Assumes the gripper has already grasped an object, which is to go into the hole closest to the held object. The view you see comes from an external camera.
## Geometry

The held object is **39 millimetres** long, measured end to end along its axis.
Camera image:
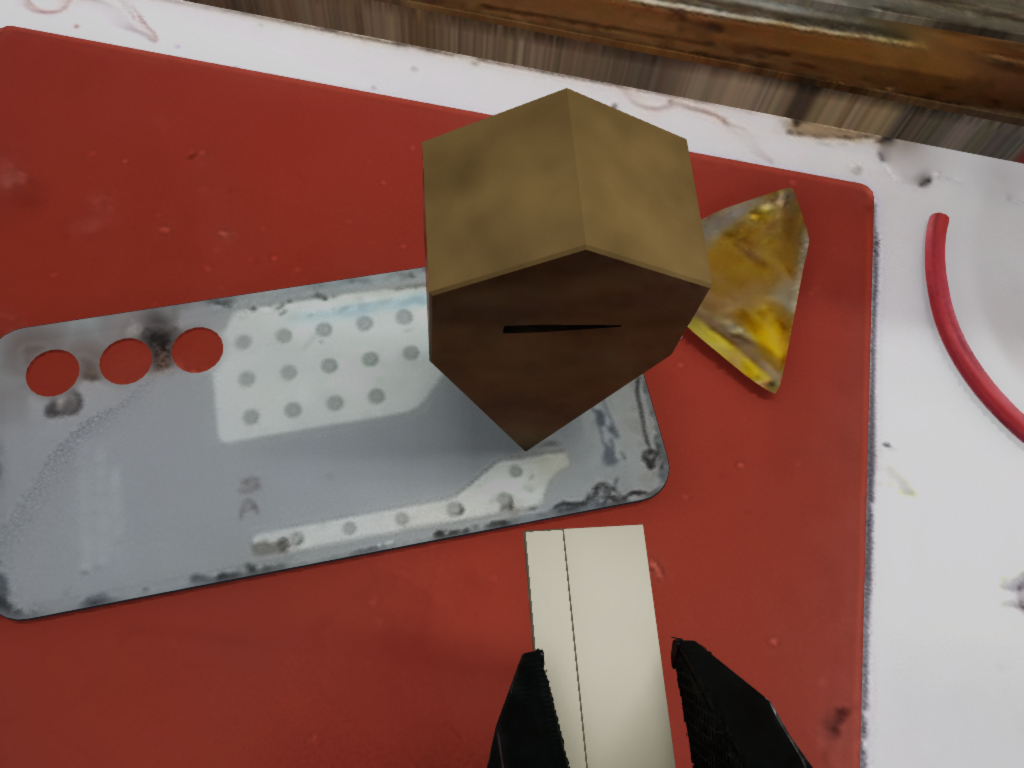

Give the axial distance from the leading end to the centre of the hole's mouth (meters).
0.037 m
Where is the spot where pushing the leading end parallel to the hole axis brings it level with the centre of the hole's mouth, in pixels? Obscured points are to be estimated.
[561, 323]
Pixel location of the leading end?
[583, 527]
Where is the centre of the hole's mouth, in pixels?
[562, 327]
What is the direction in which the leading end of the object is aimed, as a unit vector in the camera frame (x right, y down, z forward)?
[-0.08, -0.92, 0.39]
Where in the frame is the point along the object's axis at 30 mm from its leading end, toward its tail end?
[605, 726]
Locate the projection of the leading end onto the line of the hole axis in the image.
[584, 530]
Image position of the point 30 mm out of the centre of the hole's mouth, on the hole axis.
[579, 491]
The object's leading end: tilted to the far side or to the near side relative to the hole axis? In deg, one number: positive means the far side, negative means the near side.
0
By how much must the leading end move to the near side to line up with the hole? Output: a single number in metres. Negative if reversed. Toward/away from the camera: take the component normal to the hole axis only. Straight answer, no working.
-0.002
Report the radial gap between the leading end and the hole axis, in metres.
0.002 m
